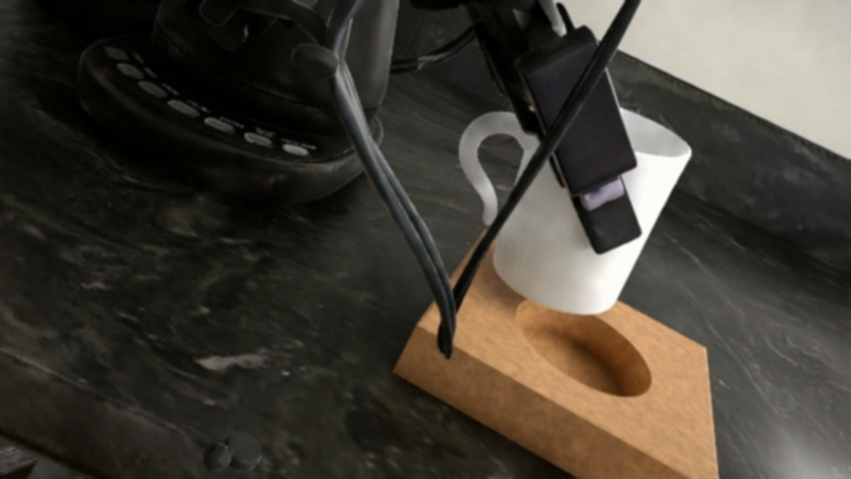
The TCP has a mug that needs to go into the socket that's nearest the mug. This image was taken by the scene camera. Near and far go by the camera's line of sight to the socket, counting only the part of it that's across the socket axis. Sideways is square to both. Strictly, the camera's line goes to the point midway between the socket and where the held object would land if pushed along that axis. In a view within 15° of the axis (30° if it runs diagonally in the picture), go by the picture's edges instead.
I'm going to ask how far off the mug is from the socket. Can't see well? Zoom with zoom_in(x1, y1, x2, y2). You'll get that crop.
zoom_in(360, 30, 750, 420)
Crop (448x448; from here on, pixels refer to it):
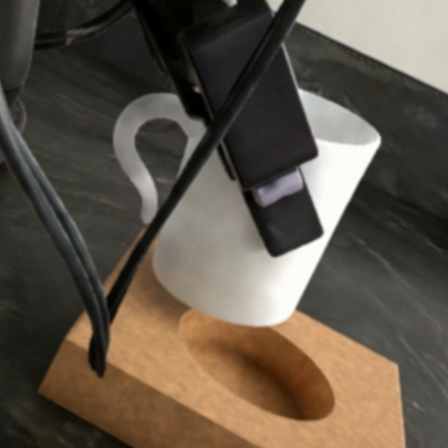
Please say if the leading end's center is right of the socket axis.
No
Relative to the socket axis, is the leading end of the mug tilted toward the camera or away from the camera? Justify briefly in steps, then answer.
Leading end at (221, 286)
30 mm back along its center line: (244, 226)
If it were straight, that would be at (254, 229)
The difference has a component of 1.4 px toward the camera
At about 0.77 px/mm, that's 1.4 / 0.77 = 1.8 mm
Its back end leans asin(1.8 / 30) = 3° that way, so its leading end points away from the camera
So: Away
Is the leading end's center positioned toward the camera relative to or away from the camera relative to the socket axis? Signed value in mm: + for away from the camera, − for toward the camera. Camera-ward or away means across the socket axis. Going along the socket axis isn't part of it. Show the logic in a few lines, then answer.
Leading end at (221, 286), socket at (257, 360)
Gap along the axis ≈ 10.5 mm
Pushed straight in, it lands at (210, 305)
Its miss has a component of 22.7 px away from the camera
Scale that way ≈ 0.99 px/mm
Offset = 22.7 / 0.99 = 22.9 mm
So: 22.9
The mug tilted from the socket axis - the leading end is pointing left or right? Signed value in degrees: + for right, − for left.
8
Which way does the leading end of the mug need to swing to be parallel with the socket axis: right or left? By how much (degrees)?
Left, 8 degrees
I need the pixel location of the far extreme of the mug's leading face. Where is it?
(238, 261)
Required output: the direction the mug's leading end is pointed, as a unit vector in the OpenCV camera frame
[-0.25, 0.86, 0.44]
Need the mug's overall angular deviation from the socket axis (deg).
8 degrees
